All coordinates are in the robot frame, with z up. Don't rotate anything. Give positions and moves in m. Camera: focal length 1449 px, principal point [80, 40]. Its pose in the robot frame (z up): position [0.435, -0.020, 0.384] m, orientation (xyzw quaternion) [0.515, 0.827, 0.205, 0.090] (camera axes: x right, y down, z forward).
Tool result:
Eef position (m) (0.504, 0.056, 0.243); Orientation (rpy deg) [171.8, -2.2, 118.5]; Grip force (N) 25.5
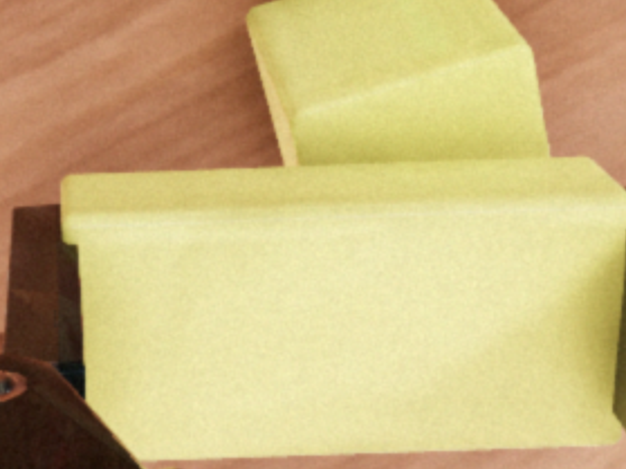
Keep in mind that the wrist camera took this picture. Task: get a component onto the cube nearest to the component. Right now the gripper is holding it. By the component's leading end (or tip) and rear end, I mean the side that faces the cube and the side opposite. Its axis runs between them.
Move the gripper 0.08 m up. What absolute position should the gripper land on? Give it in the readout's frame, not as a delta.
(0.504, 0.056, 0.323)
